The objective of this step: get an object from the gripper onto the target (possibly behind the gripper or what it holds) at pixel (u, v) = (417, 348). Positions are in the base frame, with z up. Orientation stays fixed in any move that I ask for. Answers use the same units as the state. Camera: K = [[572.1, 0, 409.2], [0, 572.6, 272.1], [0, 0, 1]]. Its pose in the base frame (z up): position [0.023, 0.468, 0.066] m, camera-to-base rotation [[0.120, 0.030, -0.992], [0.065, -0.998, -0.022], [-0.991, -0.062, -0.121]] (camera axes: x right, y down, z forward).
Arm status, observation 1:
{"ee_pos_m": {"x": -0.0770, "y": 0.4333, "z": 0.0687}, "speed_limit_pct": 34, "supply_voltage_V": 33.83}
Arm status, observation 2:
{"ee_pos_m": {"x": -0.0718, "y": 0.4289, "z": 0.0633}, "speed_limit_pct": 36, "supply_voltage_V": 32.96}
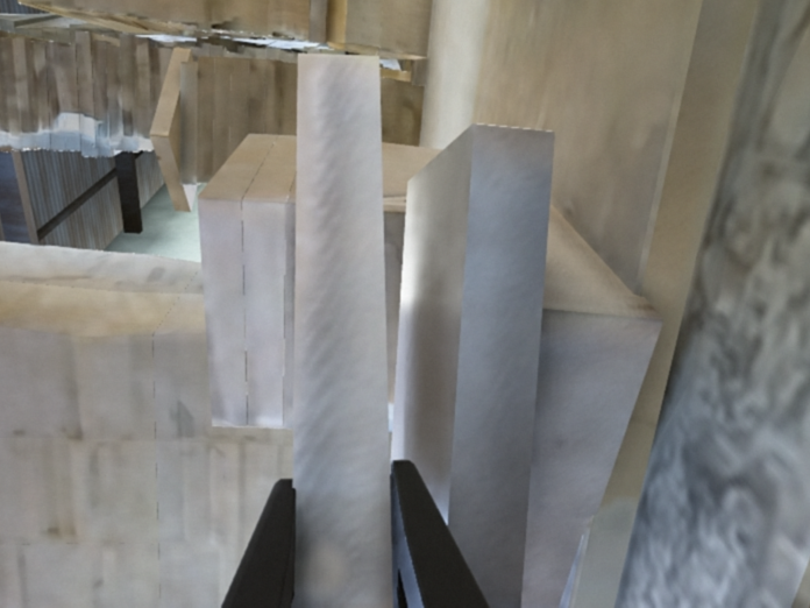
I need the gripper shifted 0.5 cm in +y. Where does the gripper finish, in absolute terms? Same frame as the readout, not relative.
{"x": -0.0718, "y": 0.4339, "z": 0.0633}
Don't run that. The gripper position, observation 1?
{"x": -0.0770, "y": 0.4333, "z": 0.0687}
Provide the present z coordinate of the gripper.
0.0633 m
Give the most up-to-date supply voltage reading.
32.96 V
